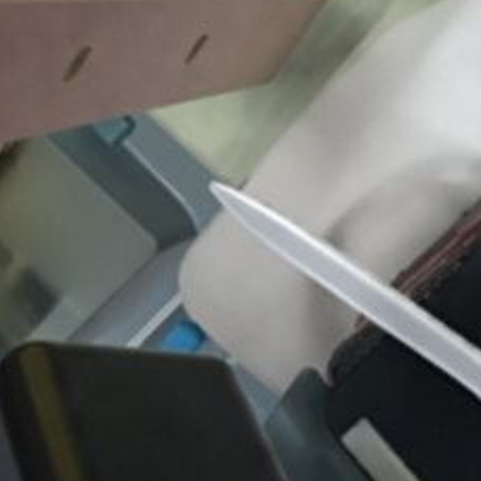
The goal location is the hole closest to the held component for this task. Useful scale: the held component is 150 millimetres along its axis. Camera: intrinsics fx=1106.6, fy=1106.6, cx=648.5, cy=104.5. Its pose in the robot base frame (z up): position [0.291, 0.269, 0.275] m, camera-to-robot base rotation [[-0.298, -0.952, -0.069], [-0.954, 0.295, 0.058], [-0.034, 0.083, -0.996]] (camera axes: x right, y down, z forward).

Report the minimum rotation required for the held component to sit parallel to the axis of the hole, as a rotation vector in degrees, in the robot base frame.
[-3, 4, 1]
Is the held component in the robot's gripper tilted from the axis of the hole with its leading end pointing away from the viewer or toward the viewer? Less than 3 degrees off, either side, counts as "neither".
Toward
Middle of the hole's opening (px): (76,64)
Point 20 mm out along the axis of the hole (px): (188,143)
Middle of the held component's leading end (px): (210,183)
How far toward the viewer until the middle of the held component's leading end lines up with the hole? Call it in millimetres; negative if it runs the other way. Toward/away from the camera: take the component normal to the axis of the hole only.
0.0
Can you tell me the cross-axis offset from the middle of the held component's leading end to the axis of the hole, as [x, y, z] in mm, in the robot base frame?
[1.6, -2.1, -1.0]
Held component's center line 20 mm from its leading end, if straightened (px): (322,263)
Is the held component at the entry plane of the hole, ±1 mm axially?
No
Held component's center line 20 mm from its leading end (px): (323,262)
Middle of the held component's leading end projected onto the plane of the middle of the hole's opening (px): (63,78)
